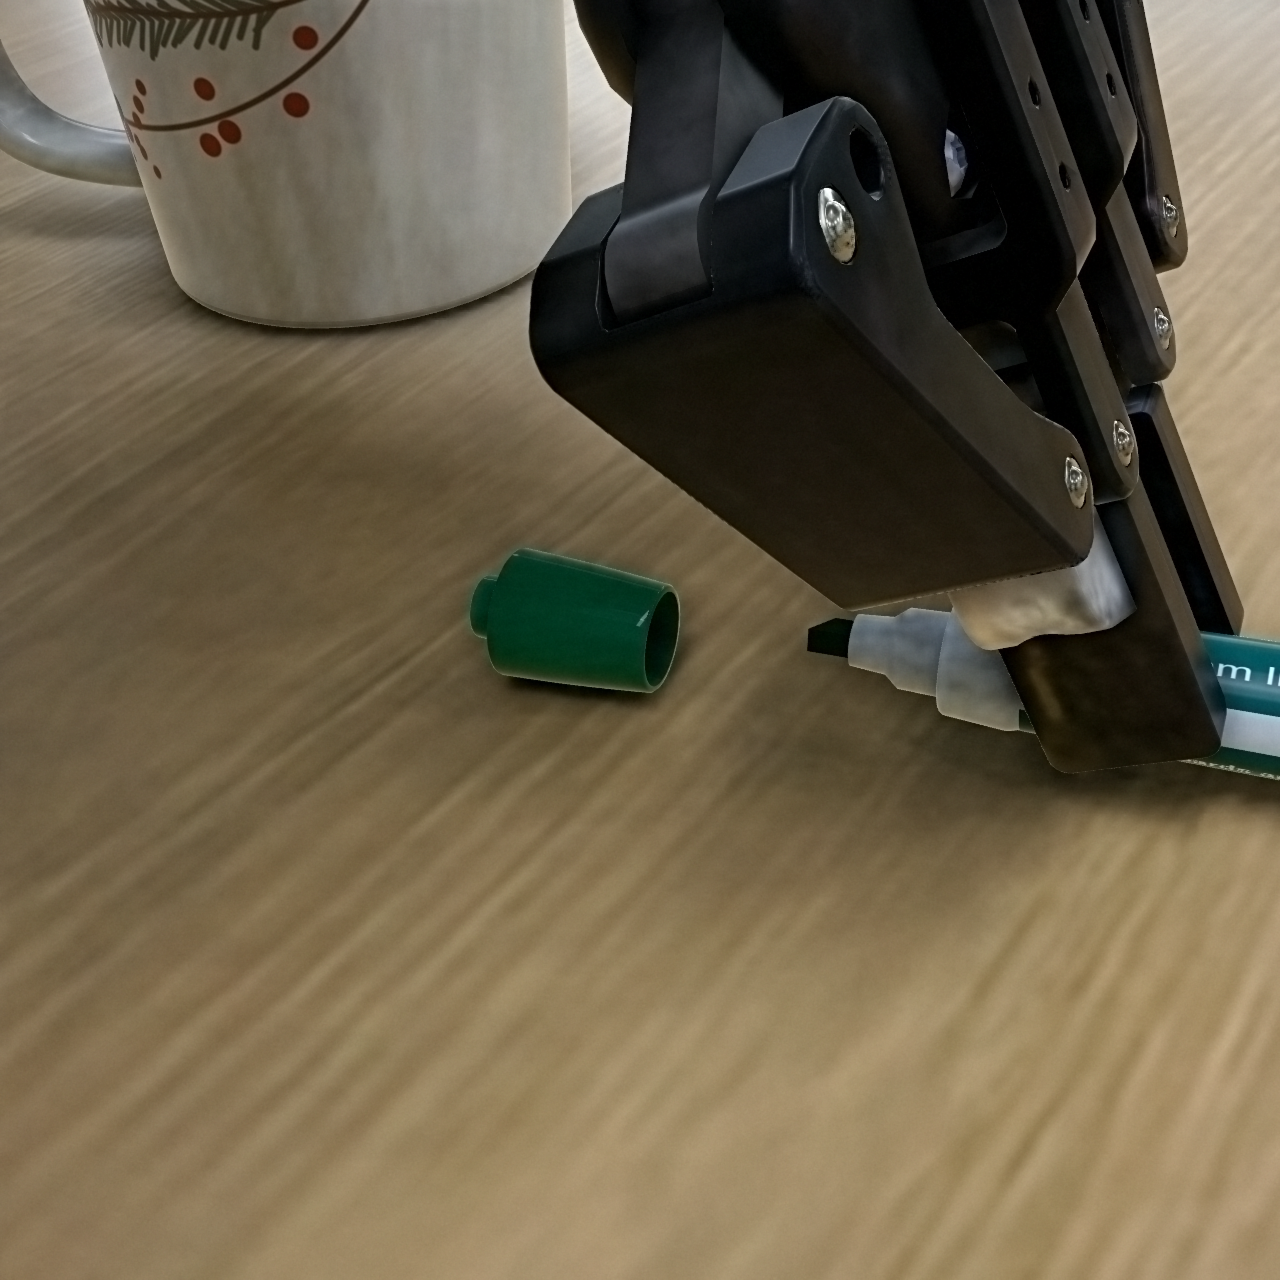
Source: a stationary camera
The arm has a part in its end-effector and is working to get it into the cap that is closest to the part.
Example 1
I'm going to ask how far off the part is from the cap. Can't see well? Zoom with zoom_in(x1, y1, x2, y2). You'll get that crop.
zoom_in(490, 290, 1010, 810)
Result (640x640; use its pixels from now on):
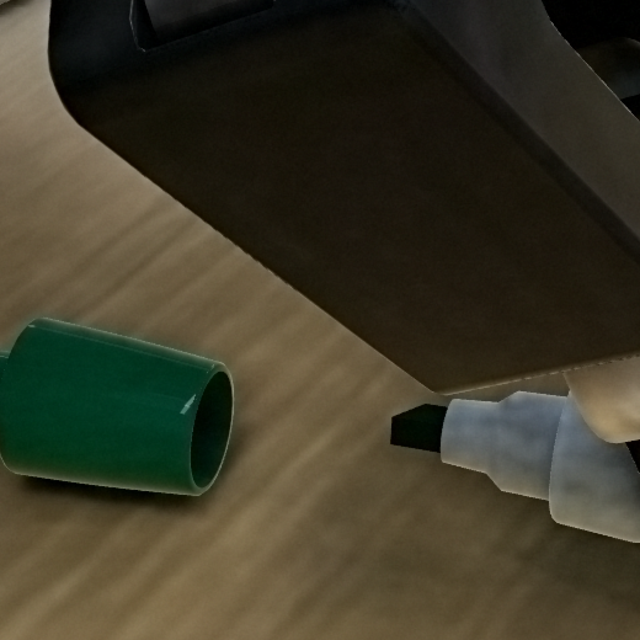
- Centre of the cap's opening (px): [211, 429]
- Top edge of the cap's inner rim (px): [222, 371]
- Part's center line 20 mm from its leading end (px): [571, 455]
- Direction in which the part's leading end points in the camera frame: [-0.93, -0.16, 0.33]
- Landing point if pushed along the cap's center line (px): [222, 394]

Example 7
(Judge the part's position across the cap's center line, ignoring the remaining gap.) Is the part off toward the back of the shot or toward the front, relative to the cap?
Toward the back

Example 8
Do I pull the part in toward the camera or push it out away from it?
Pull it in toward the camera, 1.6 mm.

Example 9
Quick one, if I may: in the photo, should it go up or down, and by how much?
Down, 4.3 mm
